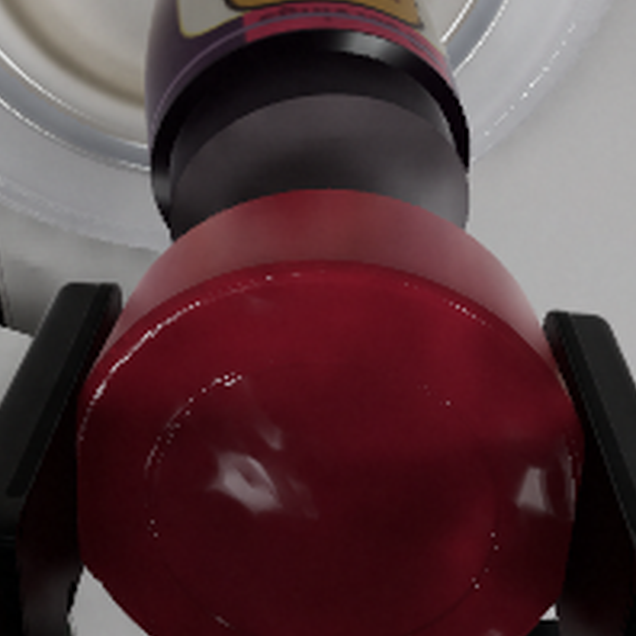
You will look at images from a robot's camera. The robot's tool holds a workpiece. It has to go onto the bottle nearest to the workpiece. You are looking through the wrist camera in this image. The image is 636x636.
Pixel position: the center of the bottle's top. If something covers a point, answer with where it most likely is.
(321, 222)
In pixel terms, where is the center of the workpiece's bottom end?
(327, 396)
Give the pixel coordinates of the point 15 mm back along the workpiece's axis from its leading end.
(323, 475)
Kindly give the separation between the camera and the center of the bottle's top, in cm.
13.4 cm
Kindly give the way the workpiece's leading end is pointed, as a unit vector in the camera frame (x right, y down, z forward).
[0.06, -0.35, 0.94]
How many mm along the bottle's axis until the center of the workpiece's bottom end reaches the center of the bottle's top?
32.3 mm
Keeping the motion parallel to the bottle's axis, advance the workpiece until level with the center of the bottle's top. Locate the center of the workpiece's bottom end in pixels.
(299, 213)
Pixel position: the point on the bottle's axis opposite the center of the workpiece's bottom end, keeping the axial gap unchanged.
(354, 405)
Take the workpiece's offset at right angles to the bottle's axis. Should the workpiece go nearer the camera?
No
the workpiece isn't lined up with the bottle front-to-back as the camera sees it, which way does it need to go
back, away from the camera
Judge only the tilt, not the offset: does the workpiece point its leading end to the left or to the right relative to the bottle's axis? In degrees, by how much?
Right, 6°
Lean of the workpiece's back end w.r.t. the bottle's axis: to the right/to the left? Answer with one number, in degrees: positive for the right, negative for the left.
-6
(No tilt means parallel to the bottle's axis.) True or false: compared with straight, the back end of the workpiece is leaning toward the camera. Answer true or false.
true
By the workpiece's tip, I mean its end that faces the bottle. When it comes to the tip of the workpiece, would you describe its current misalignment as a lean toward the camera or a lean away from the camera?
Away
